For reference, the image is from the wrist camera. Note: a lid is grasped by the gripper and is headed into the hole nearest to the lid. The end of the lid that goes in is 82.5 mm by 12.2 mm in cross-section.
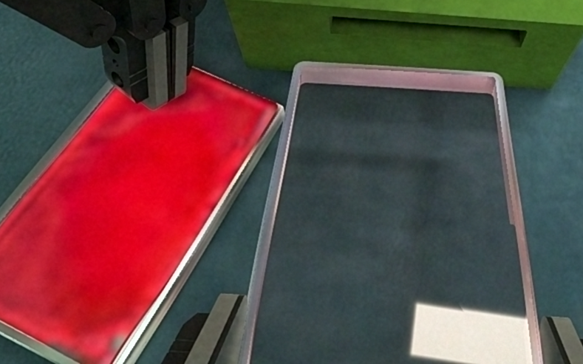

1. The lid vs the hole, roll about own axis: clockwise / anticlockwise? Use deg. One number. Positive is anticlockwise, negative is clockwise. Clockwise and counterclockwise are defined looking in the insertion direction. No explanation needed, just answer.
0.4

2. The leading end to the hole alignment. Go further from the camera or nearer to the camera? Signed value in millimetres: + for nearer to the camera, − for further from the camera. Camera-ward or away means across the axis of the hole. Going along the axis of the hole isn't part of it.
-0.7

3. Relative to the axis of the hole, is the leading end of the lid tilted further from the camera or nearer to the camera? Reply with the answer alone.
further
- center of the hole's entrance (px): (427, 32)
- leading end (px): (398, 74)
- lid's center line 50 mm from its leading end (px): (395, 183)
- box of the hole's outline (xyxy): [328, 15, 528, 47]
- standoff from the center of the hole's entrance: 22.1 mm
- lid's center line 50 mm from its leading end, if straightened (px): (392, 195)
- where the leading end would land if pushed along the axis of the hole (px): (400, 30)
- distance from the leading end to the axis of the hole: 11.4 mm
